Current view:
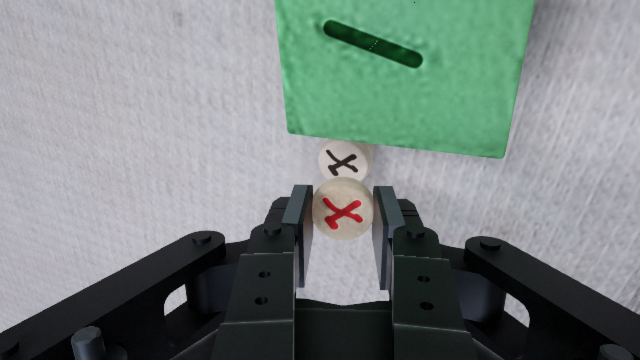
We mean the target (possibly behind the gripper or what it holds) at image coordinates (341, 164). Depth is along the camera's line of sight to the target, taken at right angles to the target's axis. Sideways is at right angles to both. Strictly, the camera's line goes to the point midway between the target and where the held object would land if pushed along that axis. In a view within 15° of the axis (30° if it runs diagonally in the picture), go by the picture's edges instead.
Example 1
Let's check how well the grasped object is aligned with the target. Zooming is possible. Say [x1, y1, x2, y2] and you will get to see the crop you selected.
[280, 100, 440, 260]
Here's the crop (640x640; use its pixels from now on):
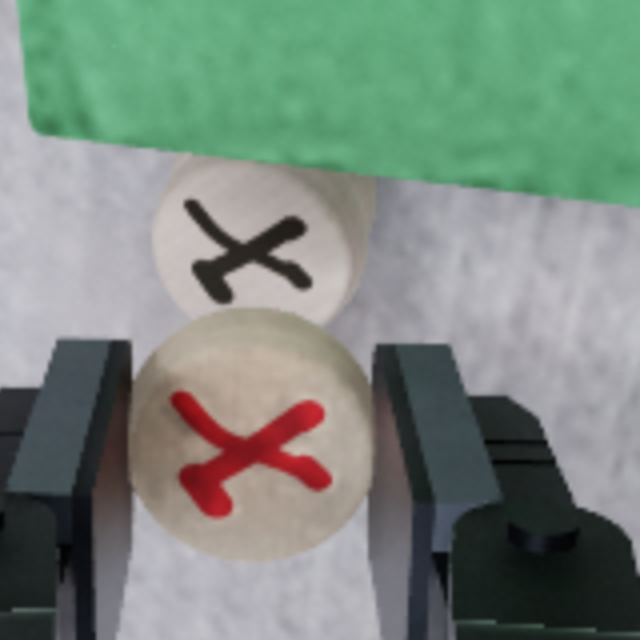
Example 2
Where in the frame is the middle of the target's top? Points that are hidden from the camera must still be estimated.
x=247, y=259
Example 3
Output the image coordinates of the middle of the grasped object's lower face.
x=251, y=412
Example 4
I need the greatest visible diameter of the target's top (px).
208
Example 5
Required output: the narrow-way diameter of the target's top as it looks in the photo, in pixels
177
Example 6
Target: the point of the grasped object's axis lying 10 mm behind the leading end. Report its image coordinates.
x=250, y=458
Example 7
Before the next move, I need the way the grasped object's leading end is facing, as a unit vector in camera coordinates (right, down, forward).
[0.06, -0.37, 0.93]
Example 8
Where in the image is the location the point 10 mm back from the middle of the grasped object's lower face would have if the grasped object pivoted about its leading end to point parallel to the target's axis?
x=223, y=468
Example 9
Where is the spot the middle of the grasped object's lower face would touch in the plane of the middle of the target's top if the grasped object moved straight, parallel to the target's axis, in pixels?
x=314, y=287
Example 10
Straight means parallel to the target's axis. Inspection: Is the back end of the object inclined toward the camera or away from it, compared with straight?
The back end is inclined 14° toward the camera.
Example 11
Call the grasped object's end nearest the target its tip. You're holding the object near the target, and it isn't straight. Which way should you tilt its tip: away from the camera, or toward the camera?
toward
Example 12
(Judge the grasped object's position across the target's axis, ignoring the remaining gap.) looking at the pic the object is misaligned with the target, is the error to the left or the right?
to the right
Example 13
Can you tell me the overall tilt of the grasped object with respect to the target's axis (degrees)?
17
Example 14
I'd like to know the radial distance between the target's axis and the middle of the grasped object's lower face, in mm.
8.1
